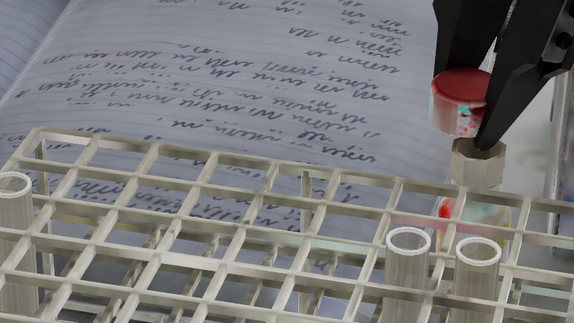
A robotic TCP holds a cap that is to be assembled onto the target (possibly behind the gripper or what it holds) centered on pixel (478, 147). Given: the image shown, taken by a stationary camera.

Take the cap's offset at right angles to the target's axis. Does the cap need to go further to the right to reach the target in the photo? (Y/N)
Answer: Y

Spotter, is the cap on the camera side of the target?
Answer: No

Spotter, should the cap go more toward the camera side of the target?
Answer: Yes

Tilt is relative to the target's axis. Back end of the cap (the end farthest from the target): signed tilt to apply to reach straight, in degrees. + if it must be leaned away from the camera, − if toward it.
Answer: 2°

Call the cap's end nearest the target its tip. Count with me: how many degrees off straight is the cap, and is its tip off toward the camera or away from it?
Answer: 2 degrees, away from the camera.

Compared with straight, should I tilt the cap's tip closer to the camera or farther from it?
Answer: Closer to the camera.
